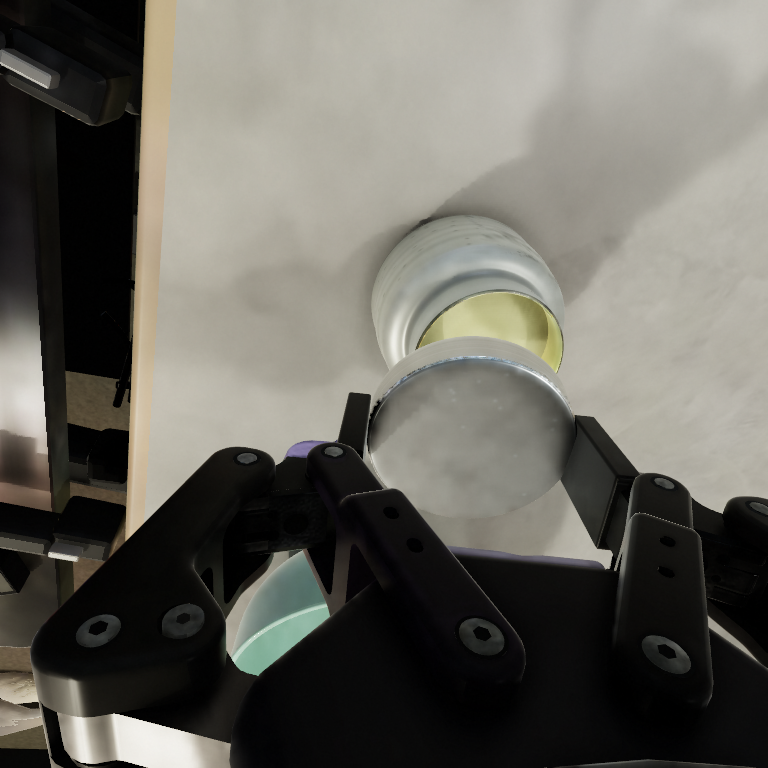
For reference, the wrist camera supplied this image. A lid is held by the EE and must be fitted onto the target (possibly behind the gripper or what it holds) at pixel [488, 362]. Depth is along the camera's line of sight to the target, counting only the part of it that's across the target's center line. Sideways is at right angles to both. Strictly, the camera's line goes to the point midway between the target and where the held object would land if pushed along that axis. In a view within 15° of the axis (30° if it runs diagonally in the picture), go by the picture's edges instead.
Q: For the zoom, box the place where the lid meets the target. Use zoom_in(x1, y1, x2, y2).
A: zoom_in(160, 130, 600, 570)
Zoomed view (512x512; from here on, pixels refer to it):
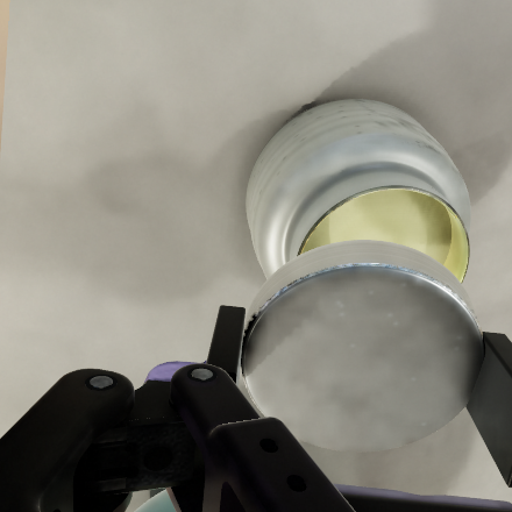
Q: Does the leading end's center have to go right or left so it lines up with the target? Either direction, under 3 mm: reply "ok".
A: right
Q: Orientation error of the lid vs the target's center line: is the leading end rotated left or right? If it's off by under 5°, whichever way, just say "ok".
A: right
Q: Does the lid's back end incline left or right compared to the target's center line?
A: left
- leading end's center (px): (357, 340)
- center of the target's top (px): (382, 270)
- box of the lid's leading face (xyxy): [244, 239, 476, 422]
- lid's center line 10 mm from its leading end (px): (360, 362)
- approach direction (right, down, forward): [-0.10, -0.54, 0.84]
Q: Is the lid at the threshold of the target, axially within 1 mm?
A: no
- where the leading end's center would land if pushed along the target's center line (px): (332, 275)
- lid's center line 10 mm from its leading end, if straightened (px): (366, 362)
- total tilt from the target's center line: 9.8°
